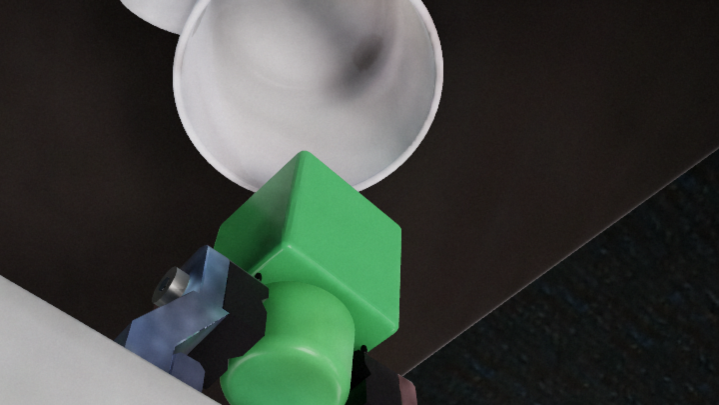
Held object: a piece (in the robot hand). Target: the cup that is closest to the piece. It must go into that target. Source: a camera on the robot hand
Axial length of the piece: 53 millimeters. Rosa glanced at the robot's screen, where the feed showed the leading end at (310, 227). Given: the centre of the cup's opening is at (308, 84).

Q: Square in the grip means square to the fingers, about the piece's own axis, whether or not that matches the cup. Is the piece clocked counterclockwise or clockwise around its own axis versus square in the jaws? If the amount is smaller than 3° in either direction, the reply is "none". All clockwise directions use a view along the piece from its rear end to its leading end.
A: none
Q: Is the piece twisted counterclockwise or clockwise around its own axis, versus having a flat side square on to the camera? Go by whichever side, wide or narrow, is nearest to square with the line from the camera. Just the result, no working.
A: clockwise
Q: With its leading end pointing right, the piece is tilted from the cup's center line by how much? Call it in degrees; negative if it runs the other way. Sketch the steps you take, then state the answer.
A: Leading end at (310, 227)
50 mm back along its center line: (284, 381)
If it were straight, that would be at (318, 369)
The difference has a component of 34.3 px left
At about 5.25 px/mm, that's 34.3 / 5.25 = 6.5 mm
Its rear end leans asin(6.5 / 50) = 7° that way, so its leading end points right
So: 7
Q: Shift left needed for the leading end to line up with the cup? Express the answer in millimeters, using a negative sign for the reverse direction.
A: -1.6
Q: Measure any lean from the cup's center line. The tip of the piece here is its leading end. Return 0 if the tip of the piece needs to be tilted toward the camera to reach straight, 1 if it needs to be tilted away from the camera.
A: 1
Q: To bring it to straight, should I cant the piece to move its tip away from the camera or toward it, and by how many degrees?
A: Tip away from the camera, 4°
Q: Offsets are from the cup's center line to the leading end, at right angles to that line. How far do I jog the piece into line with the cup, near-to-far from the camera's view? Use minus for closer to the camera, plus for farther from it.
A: -27.6 mm
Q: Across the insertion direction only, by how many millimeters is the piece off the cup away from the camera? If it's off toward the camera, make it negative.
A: +27.6 mm
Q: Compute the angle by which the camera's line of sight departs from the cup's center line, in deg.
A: 23
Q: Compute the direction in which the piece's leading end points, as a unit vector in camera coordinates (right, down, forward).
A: [0.08, -0.64, 0.76]
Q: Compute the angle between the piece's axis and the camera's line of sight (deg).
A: 37
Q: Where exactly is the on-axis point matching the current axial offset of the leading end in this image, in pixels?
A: (310, 119)
